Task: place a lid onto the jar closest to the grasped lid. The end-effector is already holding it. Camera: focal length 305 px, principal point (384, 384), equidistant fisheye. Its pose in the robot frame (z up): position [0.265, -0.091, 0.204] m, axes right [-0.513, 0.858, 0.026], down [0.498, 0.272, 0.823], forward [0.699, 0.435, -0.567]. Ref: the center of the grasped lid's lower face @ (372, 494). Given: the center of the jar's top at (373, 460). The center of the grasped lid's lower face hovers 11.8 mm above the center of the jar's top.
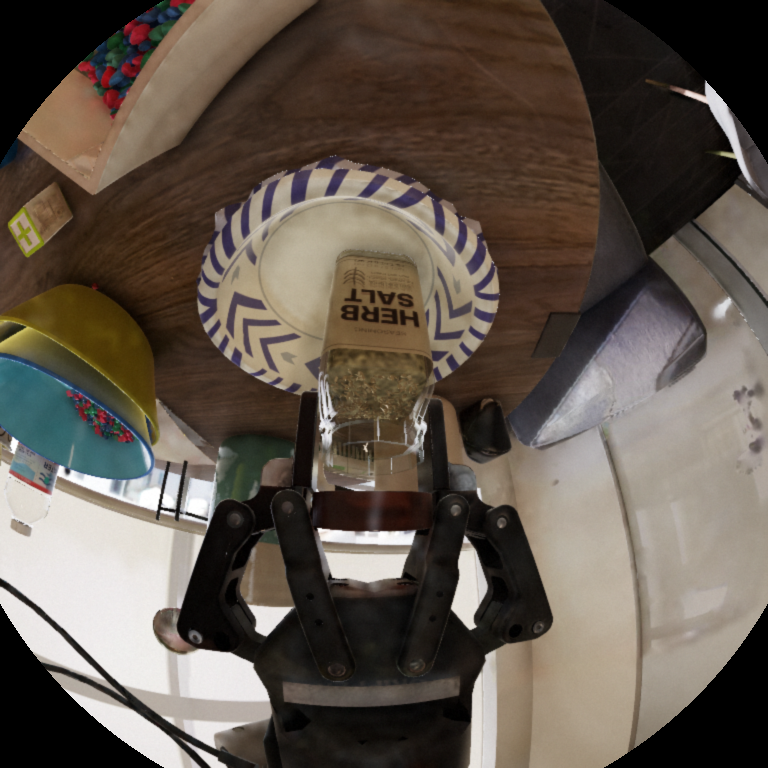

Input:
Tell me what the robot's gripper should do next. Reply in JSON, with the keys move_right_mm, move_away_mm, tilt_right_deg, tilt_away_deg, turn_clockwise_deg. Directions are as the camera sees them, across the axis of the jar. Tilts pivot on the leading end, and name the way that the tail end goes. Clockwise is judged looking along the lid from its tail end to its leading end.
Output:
{"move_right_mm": 0.6, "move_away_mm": -4.0, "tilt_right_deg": 1, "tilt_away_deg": -10, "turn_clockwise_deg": 0}
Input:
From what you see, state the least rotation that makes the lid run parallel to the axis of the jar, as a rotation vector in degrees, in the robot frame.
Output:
[4, -9, 0]
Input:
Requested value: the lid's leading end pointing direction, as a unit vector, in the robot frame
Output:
[-0.16, -0.07, -0.98]
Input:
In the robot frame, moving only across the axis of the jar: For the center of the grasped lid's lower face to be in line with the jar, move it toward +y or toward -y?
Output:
-y
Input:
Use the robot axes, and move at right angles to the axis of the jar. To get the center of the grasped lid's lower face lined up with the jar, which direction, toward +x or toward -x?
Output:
-x
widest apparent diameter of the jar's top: 102 px
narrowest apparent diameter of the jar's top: 36 px
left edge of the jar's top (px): (322, 460)
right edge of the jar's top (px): (424, 459)
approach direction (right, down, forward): [-0.03, -0.82, 0.57]
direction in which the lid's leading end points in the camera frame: [0.00, -0.91, 0.41]
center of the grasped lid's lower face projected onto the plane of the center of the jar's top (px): (371, 464)
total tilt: 10 degrees
